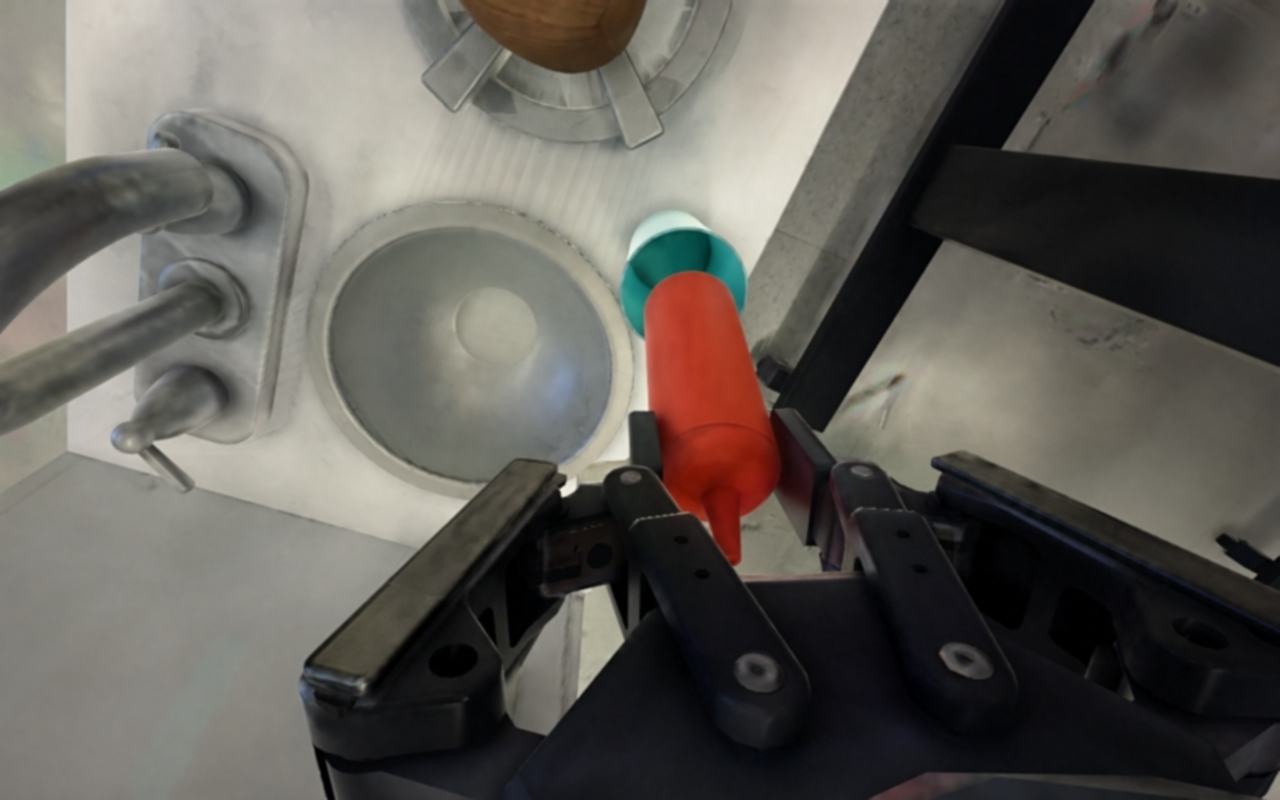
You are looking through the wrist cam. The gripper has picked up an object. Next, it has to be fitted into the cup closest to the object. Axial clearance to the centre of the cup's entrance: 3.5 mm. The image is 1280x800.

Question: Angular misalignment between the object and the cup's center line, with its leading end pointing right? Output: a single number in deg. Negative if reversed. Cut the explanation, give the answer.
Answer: 5

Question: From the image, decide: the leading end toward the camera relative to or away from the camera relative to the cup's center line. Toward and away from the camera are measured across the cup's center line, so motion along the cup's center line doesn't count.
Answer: Away

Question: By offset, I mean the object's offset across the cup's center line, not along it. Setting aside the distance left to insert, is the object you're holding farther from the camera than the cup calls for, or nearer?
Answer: Farther

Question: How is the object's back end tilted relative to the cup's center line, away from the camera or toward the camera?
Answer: Away
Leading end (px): (689, 310)
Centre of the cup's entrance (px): (684, 292)
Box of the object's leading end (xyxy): [644, 269, 734, 348]
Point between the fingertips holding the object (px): (708, 439)
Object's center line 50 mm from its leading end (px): (703, 393)
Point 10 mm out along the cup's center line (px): (686, 300)
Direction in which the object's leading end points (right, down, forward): [-0.02, -0.63, 0.77]
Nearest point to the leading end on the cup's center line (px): (684, 295)
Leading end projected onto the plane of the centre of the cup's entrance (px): (688, 307)
